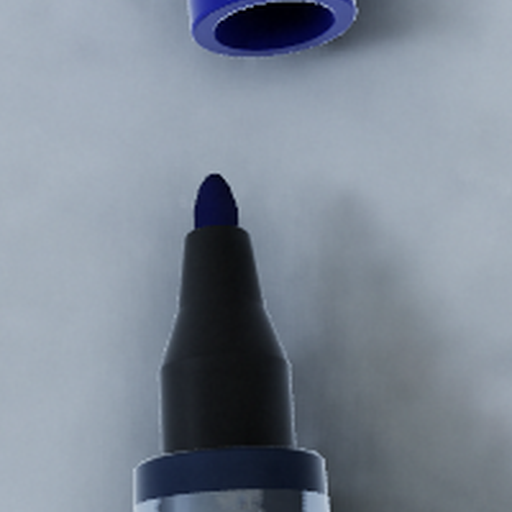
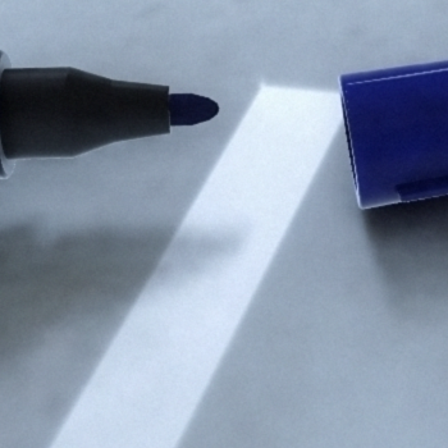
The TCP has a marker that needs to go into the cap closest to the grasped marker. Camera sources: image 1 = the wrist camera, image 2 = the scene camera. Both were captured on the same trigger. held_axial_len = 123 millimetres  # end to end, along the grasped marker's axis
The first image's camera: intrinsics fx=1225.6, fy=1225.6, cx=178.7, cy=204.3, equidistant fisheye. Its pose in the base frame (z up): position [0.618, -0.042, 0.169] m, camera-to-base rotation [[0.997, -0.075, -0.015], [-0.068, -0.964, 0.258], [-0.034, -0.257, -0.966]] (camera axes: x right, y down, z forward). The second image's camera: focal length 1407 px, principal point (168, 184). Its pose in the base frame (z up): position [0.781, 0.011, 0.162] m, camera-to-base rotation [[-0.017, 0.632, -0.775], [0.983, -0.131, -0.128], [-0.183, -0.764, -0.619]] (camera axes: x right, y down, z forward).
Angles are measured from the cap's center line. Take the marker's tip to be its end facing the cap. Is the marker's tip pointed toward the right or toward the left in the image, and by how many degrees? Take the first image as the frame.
Toward the right, 3°

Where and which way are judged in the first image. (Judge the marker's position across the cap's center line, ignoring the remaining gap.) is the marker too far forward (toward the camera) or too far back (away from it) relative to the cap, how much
too far forward, 3 mm

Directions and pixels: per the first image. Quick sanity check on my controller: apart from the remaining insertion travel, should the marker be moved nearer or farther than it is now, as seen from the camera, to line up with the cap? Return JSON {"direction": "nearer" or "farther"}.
{"direction": "farther"}

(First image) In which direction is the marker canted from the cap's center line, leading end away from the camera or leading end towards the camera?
Away

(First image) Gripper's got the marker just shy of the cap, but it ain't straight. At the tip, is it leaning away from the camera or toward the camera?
Away

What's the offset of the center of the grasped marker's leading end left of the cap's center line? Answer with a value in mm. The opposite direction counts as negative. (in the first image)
9

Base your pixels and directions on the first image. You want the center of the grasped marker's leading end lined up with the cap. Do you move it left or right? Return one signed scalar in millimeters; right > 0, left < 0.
9

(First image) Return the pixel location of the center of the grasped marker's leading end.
(213, 174)

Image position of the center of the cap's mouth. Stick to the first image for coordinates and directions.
(274, 26)

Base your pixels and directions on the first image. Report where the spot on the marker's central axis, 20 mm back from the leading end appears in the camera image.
(223, 360)

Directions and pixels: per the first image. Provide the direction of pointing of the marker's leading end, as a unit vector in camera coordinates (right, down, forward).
[-0.04, -0.93, 0.37]

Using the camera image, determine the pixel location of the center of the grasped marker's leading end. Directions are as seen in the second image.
(219, 108)

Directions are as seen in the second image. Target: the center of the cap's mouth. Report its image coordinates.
(349, 142)

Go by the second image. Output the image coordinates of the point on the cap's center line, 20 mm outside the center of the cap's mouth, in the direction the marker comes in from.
(204, 165)

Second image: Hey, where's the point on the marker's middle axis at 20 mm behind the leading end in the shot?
(78, 112)

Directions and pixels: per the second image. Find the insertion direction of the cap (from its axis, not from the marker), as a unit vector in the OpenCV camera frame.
[0.98, -0.16, -0.09]

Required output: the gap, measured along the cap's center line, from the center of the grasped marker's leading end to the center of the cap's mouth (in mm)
17

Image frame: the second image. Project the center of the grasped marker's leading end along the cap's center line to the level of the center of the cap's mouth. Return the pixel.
(339, 88)

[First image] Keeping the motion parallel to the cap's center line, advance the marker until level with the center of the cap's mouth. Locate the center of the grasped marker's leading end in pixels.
(194, 25)

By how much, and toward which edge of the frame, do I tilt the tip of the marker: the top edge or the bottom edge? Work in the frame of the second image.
8° toward the top edge

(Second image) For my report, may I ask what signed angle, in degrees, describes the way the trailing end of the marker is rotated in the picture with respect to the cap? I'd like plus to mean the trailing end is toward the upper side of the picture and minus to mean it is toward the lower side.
+8°
